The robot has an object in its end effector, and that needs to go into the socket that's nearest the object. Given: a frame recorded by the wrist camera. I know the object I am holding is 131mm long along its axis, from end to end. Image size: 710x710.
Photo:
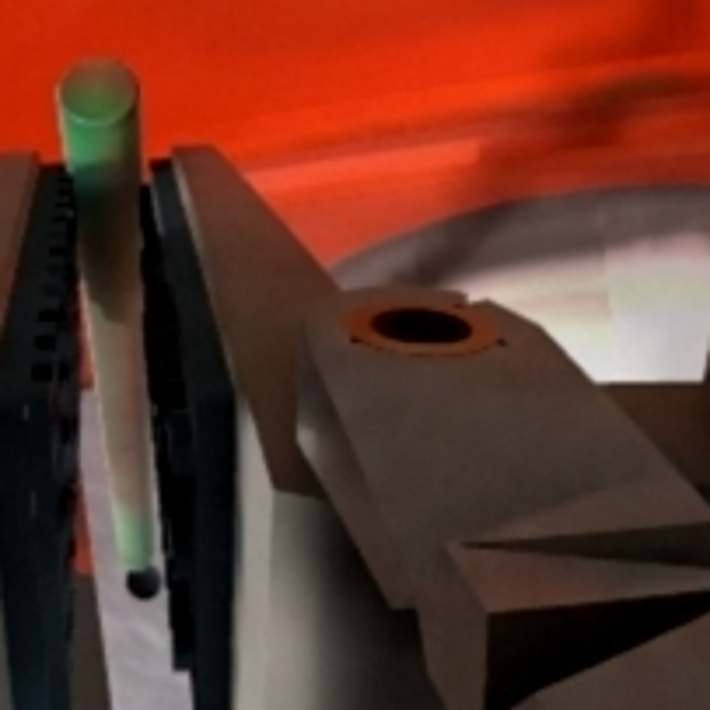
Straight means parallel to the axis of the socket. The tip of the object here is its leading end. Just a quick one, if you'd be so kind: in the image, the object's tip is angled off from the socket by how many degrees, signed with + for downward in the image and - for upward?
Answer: +4°
